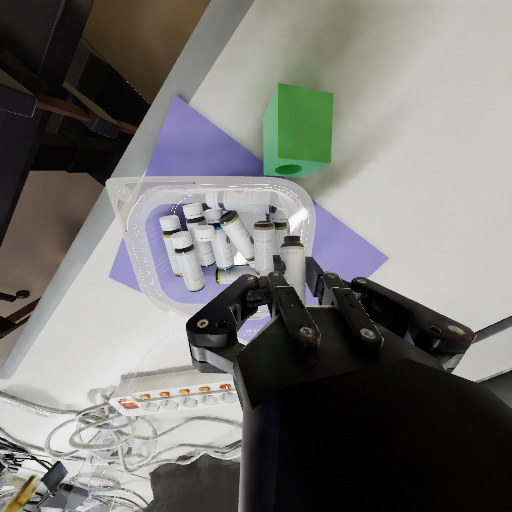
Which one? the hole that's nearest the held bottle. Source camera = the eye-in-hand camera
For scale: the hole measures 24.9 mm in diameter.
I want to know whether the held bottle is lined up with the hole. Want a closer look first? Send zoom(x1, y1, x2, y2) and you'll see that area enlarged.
zoom(200, 130, 390, 320)
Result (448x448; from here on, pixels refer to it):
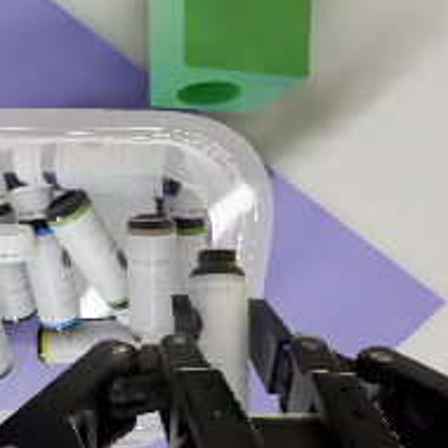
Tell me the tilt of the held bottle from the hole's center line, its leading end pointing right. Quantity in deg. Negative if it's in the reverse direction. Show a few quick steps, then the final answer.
Leading end at [216, 253]
30 mm back along its center line: [217, 326]
If it were straight, that would be at [215, 325]
The difference has a component of 1.6 px right
At about 2.48 px/mm, that's 1.6 / 2.48 = 0.6 mm
Its tail end leans asin(0.6 / 30) = 1° that way, so its leading end points left
=> -1
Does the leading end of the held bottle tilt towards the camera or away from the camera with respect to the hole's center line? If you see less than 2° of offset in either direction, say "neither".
away
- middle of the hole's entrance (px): [208, 93]
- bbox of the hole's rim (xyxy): [176, 81, 241, 104]
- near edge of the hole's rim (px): [207, 81]
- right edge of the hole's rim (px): [241, 91]
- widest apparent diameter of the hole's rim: 65 px
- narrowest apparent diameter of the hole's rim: 23 px
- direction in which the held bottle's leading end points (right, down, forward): [0.01, -0.99, 0.13]
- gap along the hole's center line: 61.7 mm
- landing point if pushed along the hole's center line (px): [218, 96]
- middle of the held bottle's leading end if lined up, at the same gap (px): [206, 253]
